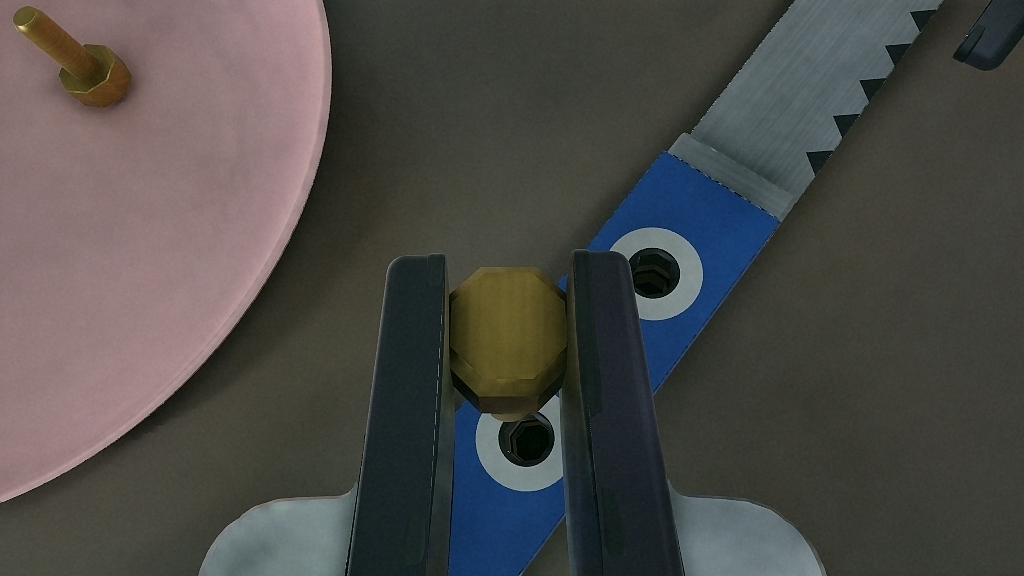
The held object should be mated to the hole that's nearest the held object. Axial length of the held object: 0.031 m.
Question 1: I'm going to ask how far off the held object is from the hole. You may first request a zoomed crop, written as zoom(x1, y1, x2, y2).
zoom(450, 330, 620, 500)
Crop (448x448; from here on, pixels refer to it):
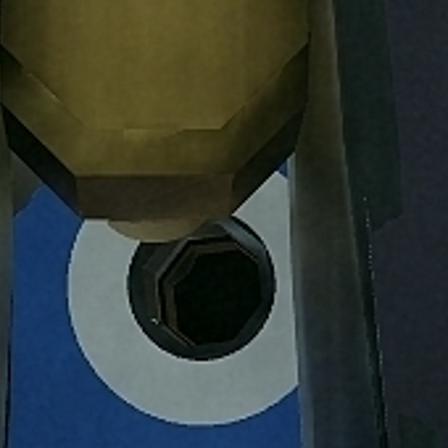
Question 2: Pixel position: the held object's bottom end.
(154,183)
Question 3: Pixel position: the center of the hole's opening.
(200,282)
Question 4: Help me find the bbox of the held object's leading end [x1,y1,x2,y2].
[91, 122, 218, 247]
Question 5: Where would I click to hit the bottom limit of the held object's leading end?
(154,247)
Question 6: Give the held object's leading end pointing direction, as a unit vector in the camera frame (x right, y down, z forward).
[0.00, 0.43, 0.90]
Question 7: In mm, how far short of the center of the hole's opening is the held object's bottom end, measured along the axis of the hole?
Hard to tell when looking along the axis: roughly 28 to 43 mm. A side view would help.
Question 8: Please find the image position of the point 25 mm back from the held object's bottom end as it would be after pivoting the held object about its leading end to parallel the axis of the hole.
(85,110)
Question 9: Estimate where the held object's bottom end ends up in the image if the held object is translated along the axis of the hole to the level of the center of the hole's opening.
(211,243)
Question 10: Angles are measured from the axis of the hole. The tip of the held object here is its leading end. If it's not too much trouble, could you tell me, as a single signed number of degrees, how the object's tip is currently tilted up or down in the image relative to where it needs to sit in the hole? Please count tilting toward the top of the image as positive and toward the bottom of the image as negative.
-8°
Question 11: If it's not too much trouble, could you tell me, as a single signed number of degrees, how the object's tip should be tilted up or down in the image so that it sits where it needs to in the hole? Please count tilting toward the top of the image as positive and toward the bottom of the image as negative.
+8°
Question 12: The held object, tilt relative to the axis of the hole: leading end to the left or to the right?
Left
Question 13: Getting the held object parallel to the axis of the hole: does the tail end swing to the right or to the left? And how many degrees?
Left, 7 degrees
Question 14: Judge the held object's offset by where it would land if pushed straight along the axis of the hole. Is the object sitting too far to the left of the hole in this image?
No
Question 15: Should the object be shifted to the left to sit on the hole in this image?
Yes
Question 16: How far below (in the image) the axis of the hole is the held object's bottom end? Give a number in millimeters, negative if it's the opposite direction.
-3.0
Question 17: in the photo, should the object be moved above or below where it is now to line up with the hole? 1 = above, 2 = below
2
